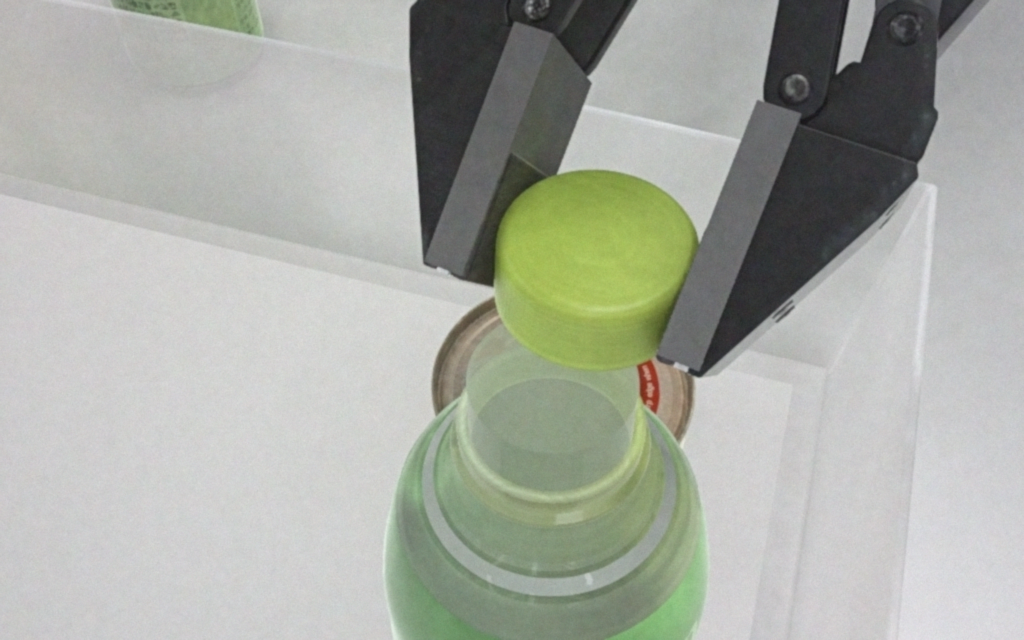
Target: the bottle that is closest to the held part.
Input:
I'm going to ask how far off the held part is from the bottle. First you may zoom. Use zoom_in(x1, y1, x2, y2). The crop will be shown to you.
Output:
zoom_in(380, 160, 790, 570)
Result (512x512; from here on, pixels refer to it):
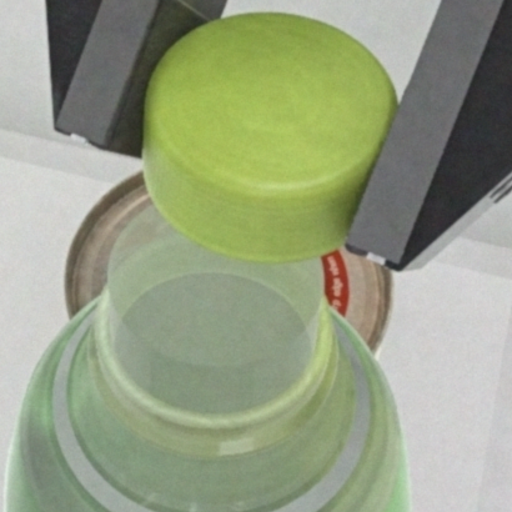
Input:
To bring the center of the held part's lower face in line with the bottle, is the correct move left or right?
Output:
left
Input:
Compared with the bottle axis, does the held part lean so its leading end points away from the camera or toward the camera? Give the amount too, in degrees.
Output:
0°
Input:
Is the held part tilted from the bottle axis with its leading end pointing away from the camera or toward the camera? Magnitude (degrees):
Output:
0°
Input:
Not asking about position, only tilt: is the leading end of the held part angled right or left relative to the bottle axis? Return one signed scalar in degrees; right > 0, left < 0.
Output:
-1
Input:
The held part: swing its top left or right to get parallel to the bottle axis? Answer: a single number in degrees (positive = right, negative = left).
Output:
-1
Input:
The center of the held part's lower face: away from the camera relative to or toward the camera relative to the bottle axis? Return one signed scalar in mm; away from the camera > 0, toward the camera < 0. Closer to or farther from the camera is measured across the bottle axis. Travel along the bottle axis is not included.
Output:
14
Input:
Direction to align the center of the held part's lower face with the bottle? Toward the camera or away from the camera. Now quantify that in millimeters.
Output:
toward, 14 mm
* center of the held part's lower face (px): (265, 163)
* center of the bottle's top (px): (215, 273)
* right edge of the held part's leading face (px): (389, 172)
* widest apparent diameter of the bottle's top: 217 px
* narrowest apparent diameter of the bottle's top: 176 px
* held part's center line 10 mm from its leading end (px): (272, 108)
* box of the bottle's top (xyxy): [107, 189, 324, 366]
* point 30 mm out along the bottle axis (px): (222, 100)
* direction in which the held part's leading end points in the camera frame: [-0.01, 0.62, 0.79]
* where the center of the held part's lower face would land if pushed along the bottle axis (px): (263, 187)
